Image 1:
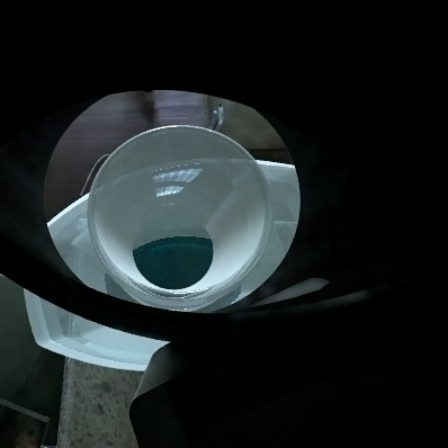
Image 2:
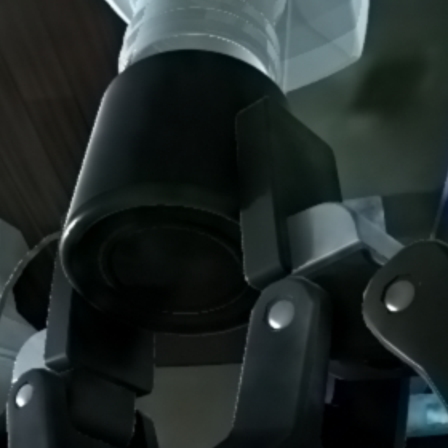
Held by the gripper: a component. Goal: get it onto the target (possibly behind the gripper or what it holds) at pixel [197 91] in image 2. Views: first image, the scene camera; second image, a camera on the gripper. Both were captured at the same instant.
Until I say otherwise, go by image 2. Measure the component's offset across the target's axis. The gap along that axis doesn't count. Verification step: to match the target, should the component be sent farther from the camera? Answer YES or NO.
NO
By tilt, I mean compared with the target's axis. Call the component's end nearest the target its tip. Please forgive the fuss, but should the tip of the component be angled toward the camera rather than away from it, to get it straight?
Yes
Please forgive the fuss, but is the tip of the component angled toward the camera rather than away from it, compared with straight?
No
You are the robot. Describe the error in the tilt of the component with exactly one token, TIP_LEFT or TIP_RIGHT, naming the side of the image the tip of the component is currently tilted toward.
TIP_RIGHT
